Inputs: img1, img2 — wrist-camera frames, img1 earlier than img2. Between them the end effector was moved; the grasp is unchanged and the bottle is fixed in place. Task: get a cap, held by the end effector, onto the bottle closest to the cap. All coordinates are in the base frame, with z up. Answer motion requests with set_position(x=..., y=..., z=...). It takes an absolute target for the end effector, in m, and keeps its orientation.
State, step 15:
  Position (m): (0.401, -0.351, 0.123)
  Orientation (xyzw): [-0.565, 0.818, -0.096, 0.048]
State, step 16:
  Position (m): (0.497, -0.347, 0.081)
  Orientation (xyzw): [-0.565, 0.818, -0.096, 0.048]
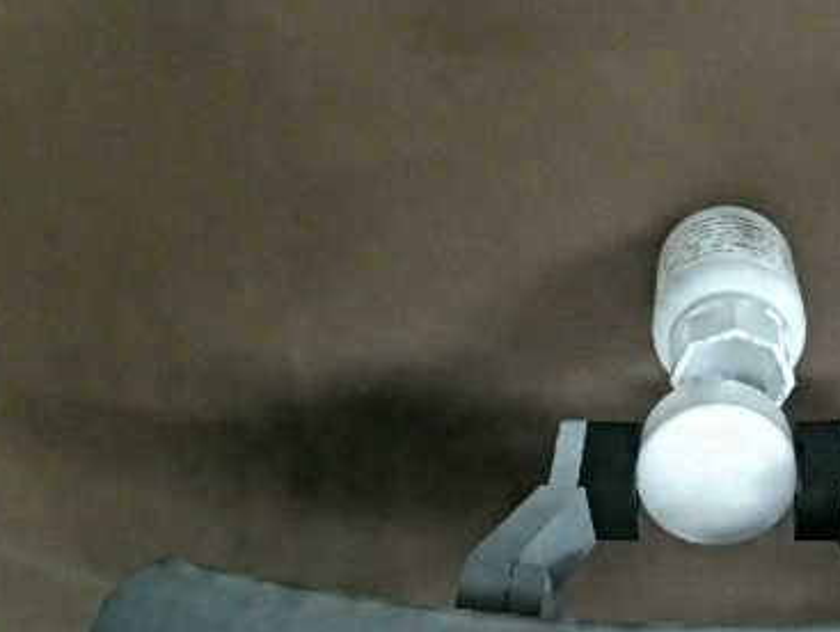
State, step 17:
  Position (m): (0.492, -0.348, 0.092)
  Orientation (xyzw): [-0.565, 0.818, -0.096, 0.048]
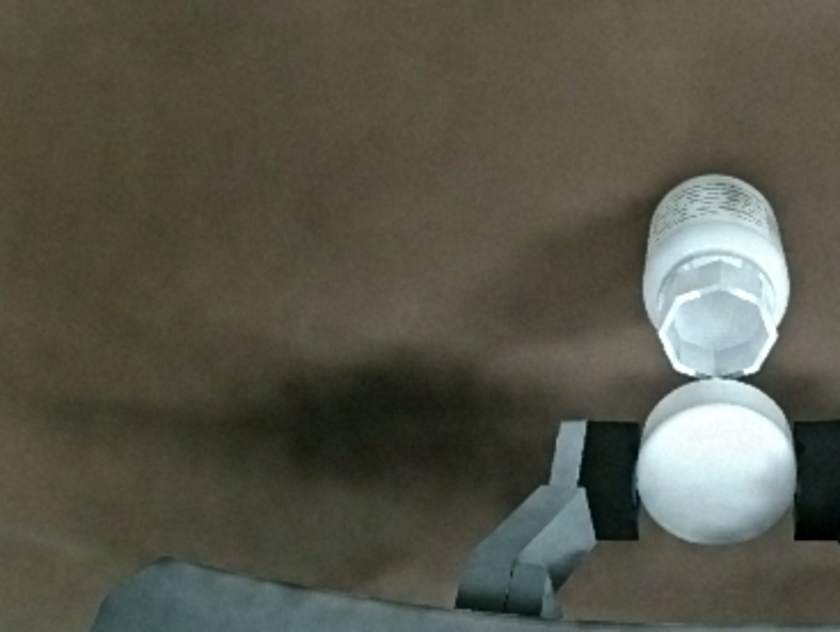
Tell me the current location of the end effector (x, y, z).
(0.492, -0.348, 0.092)
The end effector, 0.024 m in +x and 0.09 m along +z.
set_position(x=0.516, y=-0.348, z=0.182)
